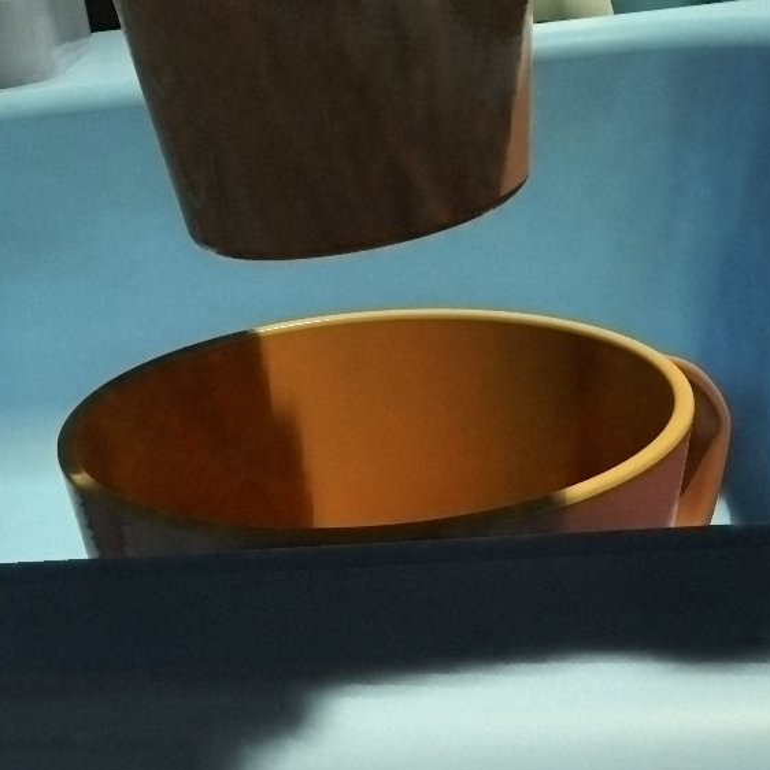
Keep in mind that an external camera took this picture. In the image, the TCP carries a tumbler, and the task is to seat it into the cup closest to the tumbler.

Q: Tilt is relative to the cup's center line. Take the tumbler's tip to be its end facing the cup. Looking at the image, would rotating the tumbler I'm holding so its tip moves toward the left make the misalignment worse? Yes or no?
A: No

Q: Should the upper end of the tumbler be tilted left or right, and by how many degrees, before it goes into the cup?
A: Right, 5 degrees

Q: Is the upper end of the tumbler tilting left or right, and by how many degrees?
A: Left, 5 degrees
